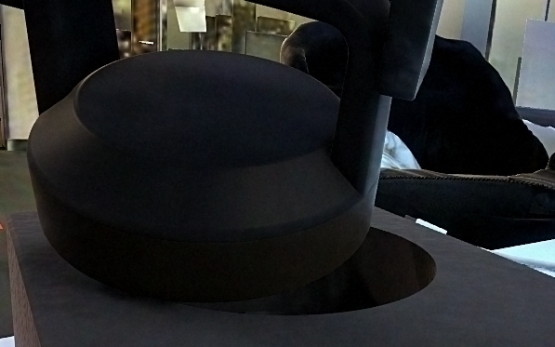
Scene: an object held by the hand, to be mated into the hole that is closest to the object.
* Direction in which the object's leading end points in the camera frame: [-0.15, 0.80, 0.58]
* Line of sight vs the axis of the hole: 73 deg
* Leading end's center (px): (215, 193)
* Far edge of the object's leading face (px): (224, 120)
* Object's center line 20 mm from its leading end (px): (216, 117)

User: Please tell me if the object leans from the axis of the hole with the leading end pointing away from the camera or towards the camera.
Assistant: Away
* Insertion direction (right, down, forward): [-0.08, 0.97, 0.25]
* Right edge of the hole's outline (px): (430, 254)
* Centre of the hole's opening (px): (278, 251)
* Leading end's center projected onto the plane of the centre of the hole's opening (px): (214, 250)
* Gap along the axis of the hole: 14 mm
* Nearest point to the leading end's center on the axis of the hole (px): (280, 195)
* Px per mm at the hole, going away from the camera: 1.2
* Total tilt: 22 deg
